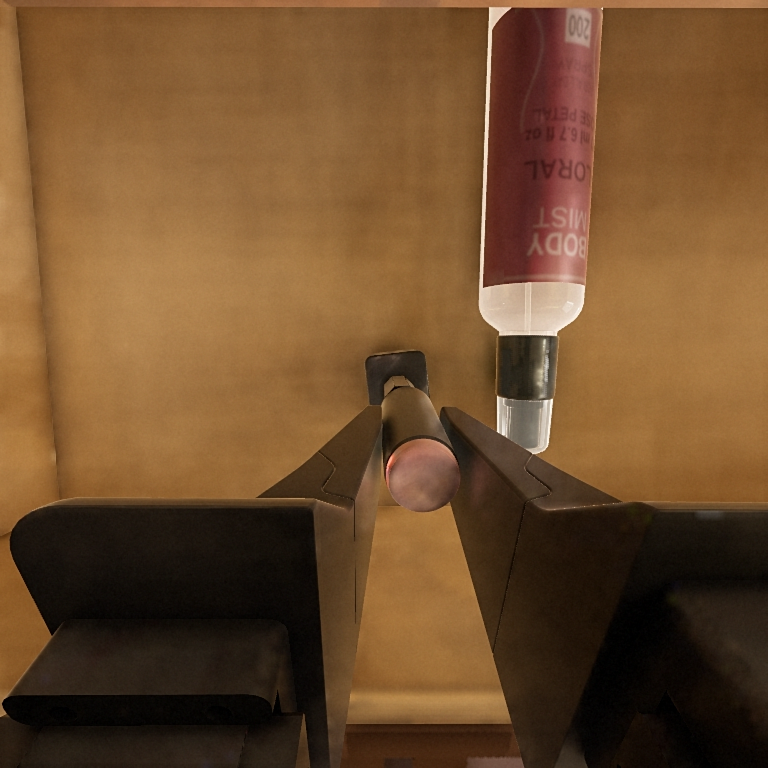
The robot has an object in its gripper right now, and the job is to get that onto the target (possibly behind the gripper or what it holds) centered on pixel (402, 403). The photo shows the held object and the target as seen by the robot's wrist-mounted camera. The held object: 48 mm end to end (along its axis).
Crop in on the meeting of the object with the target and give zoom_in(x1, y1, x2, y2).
zoom_in(350, 380, 470, 500)
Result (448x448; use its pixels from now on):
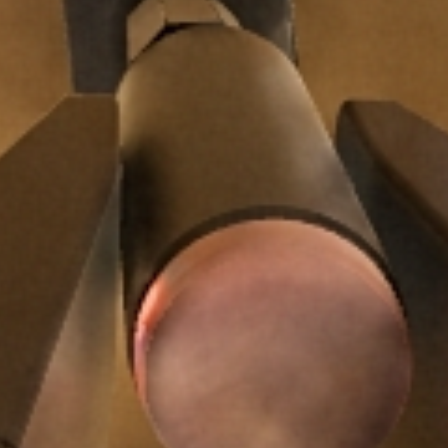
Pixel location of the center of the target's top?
[197, 89]
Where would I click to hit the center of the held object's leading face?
[211, 121]
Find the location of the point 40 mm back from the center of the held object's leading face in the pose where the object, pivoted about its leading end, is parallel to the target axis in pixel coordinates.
[252, 242]
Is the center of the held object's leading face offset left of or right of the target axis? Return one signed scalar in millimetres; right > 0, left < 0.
1.0
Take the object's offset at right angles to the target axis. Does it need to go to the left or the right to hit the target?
left
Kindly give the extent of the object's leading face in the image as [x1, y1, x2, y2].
[112, 25, 310, 215]
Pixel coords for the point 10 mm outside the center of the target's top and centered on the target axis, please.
[203, 108]
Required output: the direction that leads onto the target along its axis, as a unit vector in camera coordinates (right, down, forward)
[0.00, -0.10, 0.99]
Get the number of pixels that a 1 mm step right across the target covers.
11.2
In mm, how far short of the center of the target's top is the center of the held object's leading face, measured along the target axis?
Hard to tell when looking along the axis: about 0 to 9 mm. A side view would help.
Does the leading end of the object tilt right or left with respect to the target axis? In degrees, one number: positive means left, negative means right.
1
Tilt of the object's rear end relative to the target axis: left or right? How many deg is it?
right, 1°
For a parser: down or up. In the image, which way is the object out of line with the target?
down
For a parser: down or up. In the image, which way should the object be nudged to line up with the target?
up
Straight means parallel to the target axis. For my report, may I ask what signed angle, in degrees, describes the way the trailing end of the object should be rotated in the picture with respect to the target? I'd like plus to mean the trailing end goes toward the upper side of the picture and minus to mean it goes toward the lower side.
+7°
